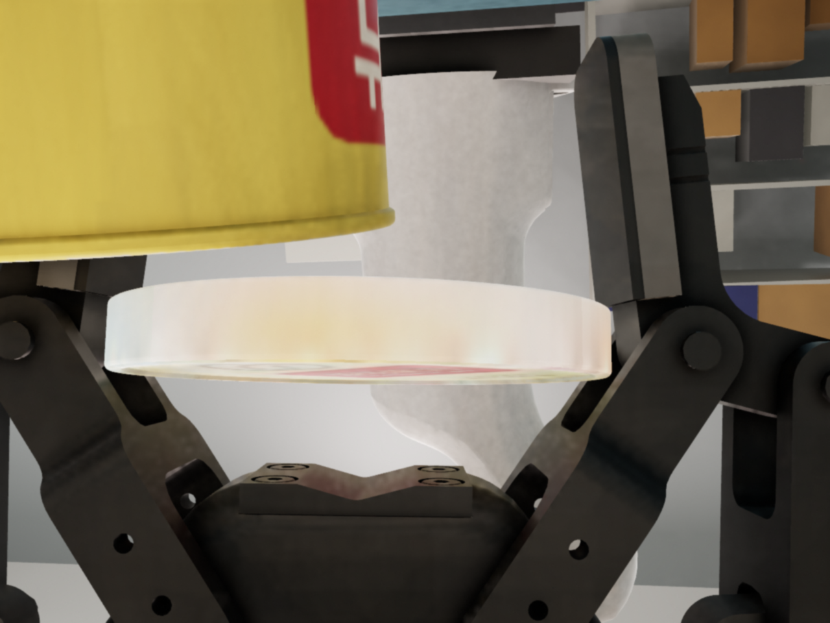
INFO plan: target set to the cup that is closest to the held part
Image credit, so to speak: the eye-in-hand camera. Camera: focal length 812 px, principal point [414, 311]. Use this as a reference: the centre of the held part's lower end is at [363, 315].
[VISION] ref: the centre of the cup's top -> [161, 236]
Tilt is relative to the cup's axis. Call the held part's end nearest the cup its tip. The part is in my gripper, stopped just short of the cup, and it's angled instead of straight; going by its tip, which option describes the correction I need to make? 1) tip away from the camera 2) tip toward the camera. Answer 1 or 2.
2

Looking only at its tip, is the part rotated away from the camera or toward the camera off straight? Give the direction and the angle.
Away from the camera, 16°

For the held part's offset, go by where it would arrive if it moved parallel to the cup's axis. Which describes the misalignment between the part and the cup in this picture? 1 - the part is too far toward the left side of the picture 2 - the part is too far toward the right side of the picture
2

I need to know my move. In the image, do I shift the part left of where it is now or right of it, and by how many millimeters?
Left of it, 27.9 mm

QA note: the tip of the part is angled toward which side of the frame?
Right
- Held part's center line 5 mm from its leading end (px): [363, 349]
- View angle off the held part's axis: 83°
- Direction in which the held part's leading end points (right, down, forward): [0.01, -0.99, 0.12]
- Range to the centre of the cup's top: 12.2 cm
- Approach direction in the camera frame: [-0.05, -0.99, -0.16]
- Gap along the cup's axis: 13.2 mm
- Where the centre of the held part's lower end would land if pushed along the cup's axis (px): [358, 225]
